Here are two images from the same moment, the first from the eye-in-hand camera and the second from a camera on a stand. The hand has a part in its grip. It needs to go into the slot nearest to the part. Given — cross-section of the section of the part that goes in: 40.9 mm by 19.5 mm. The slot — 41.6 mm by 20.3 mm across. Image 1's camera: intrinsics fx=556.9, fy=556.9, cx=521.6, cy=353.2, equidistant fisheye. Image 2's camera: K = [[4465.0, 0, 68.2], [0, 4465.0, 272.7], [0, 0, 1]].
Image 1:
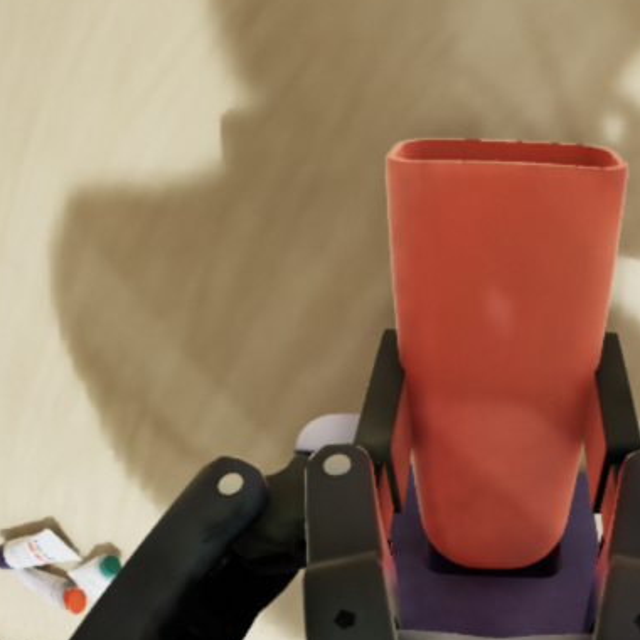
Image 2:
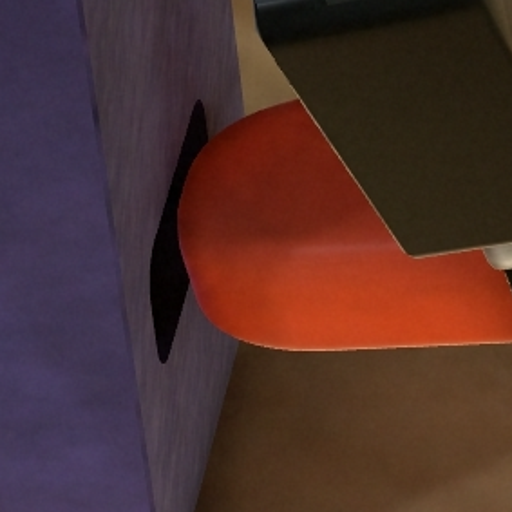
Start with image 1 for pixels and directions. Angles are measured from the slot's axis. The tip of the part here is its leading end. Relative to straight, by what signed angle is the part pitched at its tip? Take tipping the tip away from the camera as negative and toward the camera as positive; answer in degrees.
-8°
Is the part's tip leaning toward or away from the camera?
It's leaning away from the camera.
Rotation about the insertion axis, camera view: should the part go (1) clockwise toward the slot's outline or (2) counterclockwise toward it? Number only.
1
